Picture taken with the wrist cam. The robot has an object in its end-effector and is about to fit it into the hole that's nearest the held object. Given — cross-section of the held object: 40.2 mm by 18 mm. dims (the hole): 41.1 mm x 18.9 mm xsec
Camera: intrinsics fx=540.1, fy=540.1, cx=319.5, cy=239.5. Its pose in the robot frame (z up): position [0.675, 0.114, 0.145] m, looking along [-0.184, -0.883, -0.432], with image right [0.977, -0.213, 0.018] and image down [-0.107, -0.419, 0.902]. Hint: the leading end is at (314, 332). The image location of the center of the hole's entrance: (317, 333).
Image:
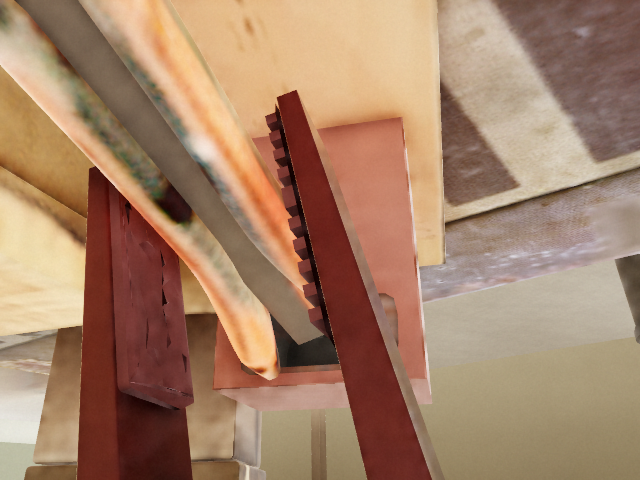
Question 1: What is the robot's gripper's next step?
Tilt the object's rear end 5° right and 8° down in the image, pivoting on its leading end. Roll it 18° clockwise, as seen from its rear end. Then slide it straight in.
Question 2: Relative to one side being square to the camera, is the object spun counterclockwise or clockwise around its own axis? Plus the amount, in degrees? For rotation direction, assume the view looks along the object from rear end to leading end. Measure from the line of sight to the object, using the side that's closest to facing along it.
17° clockwise
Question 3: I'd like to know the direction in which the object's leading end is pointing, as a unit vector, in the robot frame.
[0.08, -0.99, 0.14]
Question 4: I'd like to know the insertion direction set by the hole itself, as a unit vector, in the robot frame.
[0.00, -1.00, 0.00]
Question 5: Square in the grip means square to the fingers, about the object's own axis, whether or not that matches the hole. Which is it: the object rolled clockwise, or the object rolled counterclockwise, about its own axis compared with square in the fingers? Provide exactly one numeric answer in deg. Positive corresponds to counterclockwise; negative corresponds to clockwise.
7
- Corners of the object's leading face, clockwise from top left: (251, 330), (363, 283), (383, 334), (263, 382)
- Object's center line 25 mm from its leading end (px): (286, 294)
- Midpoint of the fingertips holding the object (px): (215, 164)
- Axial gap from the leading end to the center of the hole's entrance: 2.1 mm
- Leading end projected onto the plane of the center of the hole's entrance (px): (316, 334)
